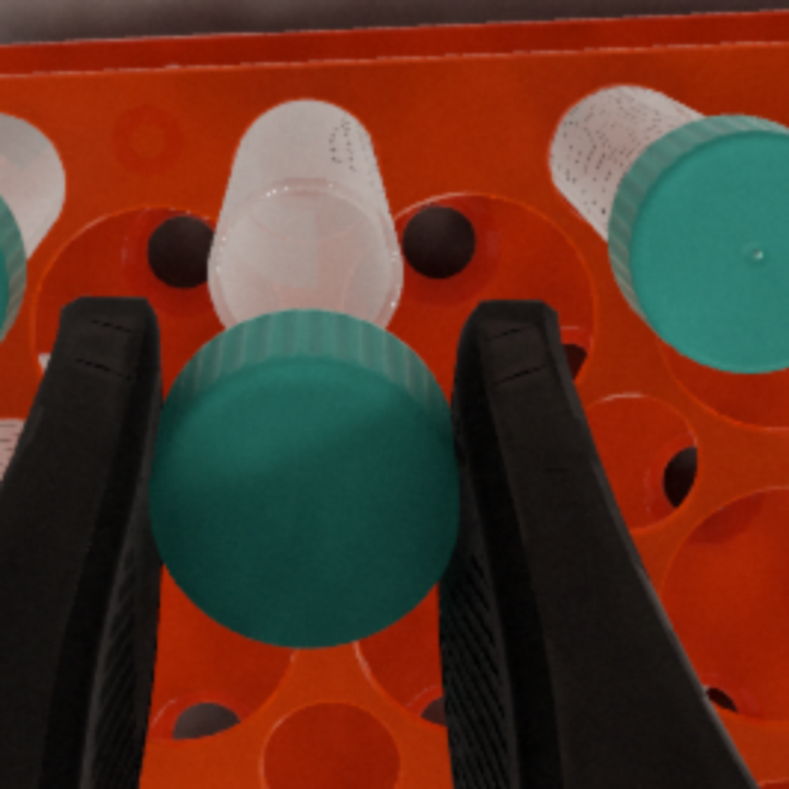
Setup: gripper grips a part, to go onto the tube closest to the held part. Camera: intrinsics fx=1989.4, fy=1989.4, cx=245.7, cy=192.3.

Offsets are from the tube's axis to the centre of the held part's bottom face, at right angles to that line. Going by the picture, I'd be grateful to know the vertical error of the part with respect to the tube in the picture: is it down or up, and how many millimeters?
Down, 7.2 mm
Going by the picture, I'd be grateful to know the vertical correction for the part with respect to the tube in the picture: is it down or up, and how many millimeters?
Up, 7.2 mm
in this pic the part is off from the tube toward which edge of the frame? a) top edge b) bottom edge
b
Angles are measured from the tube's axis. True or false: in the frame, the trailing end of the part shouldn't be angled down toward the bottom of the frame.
True
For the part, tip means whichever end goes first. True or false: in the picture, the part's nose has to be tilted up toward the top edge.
False
